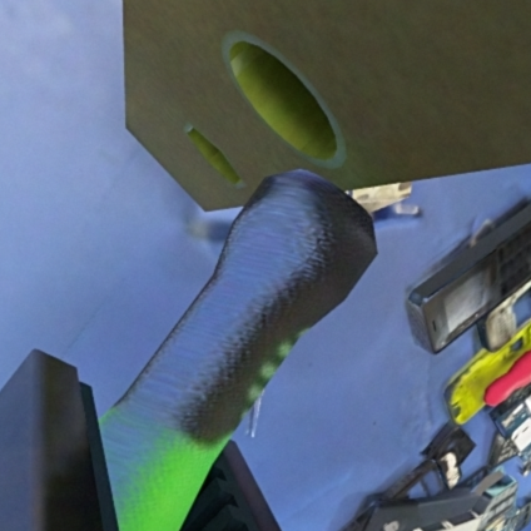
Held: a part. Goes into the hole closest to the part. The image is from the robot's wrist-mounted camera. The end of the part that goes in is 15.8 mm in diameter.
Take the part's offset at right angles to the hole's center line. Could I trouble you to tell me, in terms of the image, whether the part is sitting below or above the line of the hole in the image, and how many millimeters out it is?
Below, 12.2 mm
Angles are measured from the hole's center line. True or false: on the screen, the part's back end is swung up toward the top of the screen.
False
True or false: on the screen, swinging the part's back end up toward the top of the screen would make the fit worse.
False
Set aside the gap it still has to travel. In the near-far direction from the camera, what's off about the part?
It's too near the camera.
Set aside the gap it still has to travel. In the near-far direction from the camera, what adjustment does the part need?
Move it farther from the camera.
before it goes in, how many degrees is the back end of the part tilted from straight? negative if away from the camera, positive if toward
-3.7°
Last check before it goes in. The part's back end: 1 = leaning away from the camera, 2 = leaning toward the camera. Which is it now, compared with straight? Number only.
1
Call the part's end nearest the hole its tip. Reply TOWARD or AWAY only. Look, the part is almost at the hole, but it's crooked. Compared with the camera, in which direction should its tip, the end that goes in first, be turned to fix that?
AWAY
